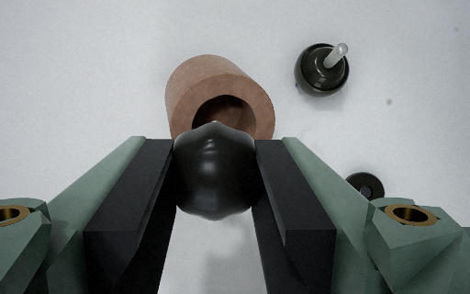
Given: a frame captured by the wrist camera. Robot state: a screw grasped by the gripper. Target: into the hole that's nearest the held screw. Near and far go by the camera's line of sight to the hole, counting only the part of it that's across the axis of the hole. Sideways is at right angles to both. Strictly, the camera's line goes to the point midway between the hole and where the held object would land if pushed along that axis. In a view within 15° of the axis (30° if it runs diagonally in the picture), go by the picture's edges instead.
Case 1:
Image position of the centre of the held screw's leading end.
[215, 128]

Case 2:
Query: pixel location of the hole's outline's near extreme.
[209, 98]

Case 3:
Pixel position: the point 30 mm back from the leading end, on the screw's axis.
[214, 177]

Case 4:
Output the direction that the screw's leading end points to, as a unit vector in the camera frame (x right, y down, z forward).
[-0.04, -0.48, 0.88]

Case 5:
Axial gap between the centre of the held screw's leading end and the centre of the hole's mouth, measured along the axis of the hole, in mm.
6.6 mm

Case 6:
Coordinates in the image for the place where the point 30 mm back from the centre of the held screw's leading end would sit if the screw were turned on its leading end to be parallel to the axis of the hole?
[234, 167]

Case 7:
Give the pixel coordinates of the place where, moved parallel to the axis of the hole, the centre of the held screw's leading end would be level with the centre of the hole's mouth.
[212, 122]

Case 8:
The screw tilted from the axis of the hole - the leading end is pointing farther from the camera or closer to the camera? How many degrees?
0°

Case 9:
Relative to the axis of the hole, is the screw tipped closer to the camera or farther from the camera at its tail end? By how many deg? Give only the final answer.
0°

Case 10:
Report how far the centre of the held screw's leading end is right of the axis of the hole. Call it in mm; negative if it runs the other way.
-3.0

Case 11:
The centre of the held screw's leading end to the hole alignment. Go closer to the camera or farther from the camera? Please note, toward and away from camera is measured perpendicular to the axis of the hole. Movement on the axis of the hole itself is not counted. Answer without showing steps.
Farther

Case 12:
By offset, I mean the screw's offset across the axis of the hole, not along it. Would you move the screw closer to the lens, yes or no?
No

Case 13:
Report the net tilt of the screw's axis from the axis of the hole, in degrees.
12°

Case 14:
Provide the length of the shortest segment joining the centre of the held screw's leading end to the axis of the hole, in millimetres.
4.9 mm
